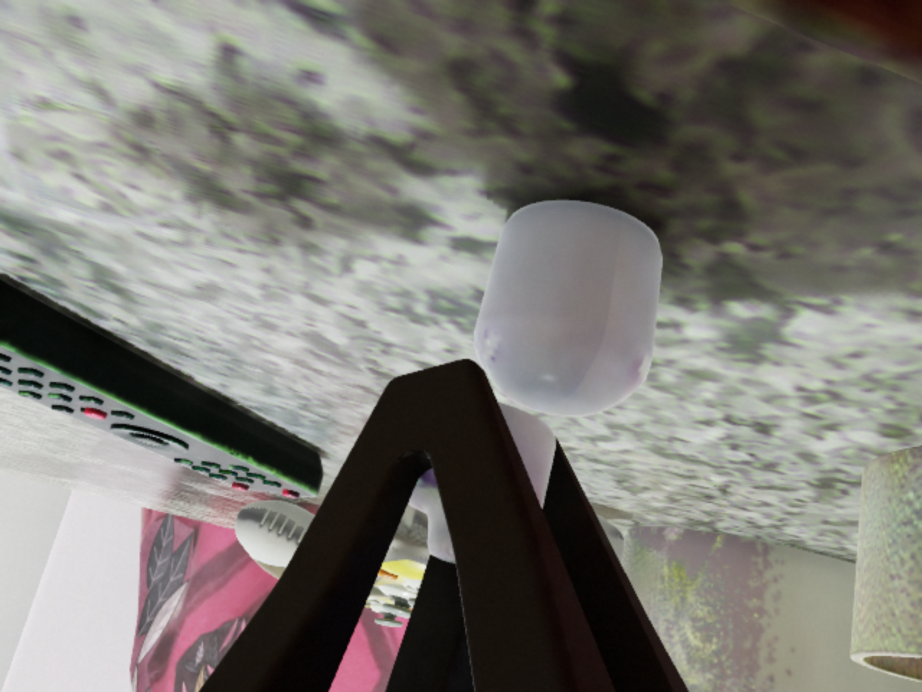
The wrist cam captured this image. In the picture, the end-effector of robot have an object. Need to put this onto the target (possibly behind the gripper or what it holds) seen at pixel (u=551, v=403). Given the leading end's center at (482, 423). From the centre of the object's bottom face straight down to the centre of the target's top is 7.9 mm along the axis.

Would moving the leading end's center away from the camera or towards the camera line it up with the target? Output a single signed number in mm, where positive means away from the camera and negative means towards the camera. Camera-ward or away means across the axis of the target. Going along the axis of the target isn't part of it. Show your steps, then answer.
Leading end at (482, 423), target at (551, 403)
Gap along the axis ≈ 7.9 mm
Pushed straight on, it lands at (492, 374)
Its miss has a component of 17.5 px towards the camera
Scale that way ≈ 1.88 px/mm
Offset = 17.5 / 1.88 = 9.3 mm
So: 9.3

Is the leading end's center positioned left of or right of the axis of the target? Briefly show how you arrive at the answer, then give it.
Leading end at (482, 423), target at (551, 403)
Gap along the axis ≈ 7.9 mm
Pushed straight on, it lands at (492, 374)
Its miss has a component of 63.3 px left
Scale that way ≈ 6.32 px/mm
Offset = 63.3 / 6.32 = 10.0 mm
So: Left

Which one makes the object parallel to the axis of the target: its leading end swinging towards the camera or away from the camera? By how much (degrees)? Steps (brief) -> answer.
Leading end at (482, 423)
20 mm back along its center line: (455, 552)
If it were straight, that would be at (455, 554)
The difference has a component of 1.5 px towards the camera
At about 0.89 px/mm, that's 1.5 / 0.89 = 1.7 mm
Its back end leans asin(1.7 / 20) = 5° that way, so its leading end points away from the camera
So: Towards, 5°

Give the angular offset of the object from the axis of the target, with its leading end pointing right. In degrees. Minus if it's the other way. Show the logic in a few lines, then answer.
Leading end at (482, 423)
20 mm back along its center line: (455, 552)
If it were straight, that would be at (455, 554)
The difference has a component of 0.4 px right
At about 6.97 px/mm, that's 0.4 / 6.97 = 0.1 mm
Its back end leans asin(0.1 / 20) = 0° that way
So: 0
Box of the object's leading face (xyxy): [409, 391, 557, 450]
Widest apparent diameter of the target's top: 105 px
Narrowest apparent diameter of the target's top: 30 px
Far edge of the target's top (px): (547, 417)
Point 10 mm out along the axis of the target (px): (540, 463)
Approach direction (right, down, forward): [0.21, -0.92, 0.33]
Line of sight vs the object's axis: 70°
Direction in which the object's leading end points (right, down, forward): [0.20, -0.89, 0.41]
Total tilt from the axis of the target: 5°
